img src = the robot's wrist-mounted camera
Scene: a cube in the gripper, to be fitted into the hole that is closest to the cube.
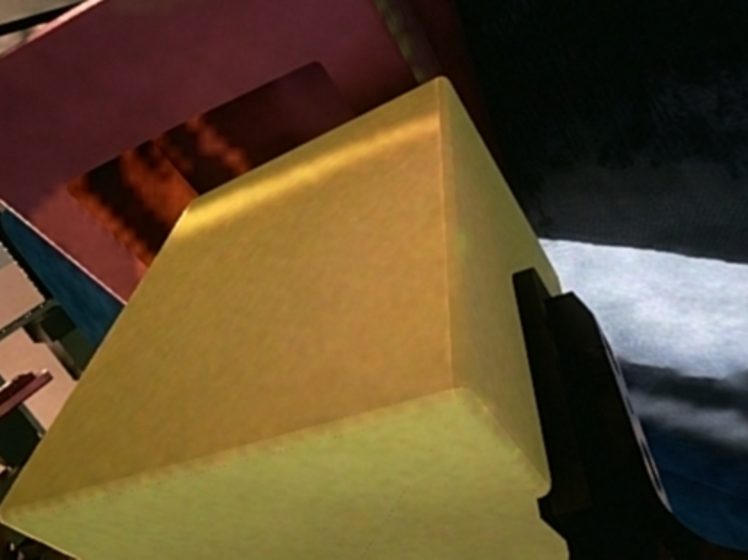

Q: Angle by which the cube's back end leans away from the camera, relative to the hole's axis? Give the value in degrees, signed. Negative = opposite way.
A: 1.0
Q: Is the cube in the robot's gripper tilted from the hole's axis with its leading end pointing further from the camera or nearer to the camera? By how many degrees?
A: 1.0° nearer
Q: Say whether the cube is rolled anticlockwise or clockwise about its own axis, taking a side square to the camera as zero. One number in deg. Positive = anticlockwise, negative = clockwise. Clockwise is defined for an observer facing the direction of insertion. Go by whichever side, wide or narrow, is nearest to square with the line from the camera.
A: 33.7
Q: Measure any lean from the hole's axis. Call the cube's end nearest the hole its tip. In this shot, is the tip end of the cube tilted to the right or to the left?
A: It's tilted to the right.
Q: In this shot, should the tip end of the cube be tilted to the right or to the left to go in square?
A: It should be tilted to the left.
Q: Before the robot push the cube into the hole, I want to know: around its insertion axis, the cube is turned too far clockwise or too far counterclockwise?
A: Too far counterclockwise
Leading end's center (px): (382, 243)
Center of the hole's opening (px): (270, 233)
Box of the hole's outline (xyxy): [53, 56, 456, 353]
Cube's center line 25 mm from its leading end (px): (375, 322)
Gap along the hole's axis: 2.5 mm
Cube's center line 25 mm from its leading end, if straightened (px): (381, 322)
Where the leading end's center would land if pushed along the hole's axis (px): (382, 237)
